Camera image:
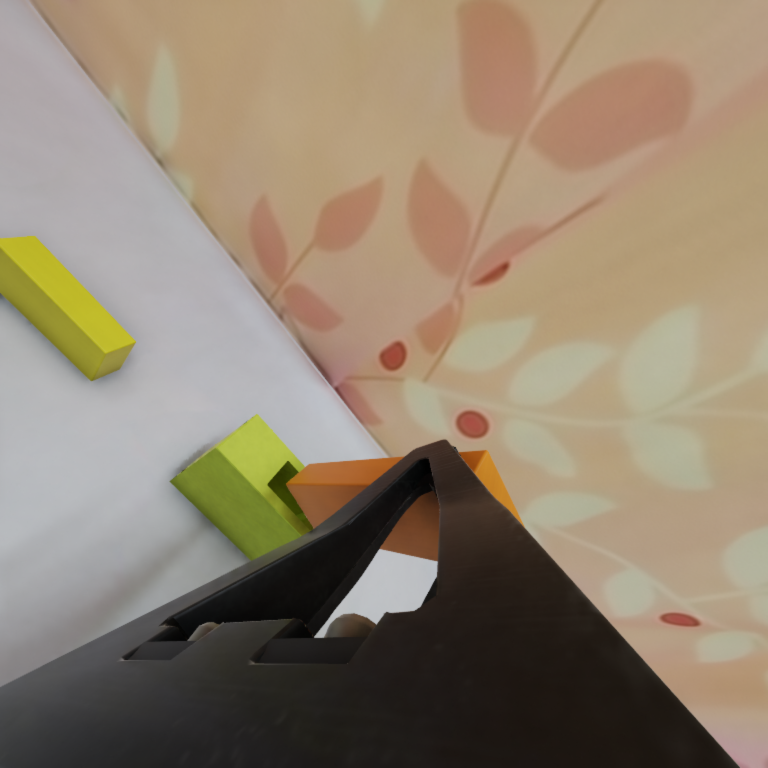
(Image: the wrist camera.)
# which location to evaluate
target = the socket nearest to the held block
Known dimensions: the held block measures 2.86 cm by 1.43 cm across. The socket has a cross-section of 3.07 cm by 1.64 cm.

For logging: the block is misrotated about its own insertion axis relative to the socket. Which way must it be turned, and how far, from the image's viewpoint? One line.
counterclockwise 7 degrees

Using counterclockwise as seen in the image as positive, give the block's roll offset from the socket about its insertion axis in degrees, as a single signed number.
-7

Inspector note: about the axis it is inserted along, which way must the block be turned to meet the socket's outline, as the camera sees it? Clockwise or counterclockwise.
counterclockwise

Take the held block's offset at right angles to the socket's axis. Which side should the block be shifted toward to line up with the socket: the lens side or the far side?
the far side

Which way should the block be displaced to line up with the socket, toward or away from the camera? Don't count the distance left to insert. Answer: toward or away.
away

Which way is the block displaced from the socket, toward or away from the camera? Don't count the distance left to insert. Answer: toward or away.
toward

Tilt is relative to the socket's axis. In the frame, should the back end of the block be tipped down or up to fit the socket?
up

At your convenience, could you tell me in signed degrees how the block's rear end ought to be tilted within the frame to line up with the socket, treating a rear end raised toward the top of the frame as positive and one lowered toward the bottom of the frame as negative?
+12°

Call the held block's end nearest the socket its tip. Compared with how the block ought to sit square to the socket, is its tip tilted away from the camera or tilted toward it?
Away from the camera

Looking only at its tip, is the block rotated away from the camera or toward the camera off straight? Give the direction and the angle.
Away from the camera, 9°

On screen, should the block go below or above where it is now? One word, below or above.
above
